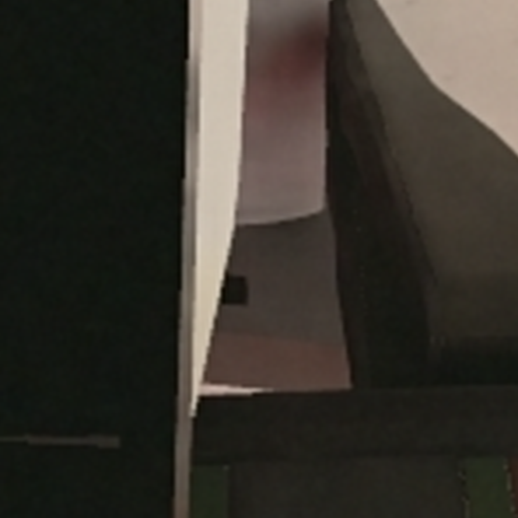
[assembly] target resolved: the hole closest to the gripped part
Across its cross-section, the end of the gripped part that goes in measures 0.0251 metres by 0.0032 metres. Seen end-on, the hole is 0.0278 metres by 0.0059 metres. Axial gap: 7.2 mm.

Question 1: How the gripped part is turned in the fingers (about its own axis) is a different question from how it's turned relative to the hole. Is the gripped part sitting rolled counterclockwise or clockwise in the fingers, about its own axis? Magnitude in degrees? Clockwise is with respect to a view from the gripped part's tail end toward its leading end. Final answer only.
counterclockwise, 1 deg
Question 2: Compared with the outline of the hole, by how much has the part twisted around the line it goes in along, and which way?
Anticlockwise, 8°.
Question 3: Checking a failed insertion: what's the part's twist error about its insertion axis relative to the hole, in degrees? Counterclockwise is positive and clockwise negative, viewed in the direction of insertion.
8°
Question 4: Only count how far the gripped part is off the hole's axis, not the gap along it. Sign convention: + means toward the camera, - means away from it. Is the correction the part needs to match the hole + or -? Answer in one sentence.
The correction is +.
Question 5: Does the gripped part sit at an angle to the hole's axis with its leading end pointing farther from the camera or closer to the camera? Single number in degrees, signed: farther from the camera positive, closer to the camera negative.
-2
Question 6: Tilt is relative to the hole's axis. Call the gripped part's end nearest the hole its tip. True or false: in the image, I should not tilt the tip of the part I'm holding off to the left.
False
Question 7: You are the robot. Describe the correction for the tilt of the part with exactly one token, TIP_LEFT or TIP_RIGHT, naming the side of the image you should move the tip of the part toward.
TIP_LEFT
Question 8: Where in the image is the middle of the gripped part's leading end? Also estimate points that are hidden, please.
(248, 218)
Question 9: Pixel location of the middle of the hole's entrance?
(166, 283)
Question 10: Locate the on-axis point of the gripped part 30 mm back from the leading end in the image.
(242, 114)
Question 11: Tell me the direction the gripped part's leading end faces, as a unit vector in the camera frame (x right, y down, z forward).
[0.02, 0.60, 0.80]
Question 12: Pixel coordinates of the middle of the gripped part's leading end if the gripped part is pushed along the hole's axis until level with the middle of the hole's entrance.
(245, 238)
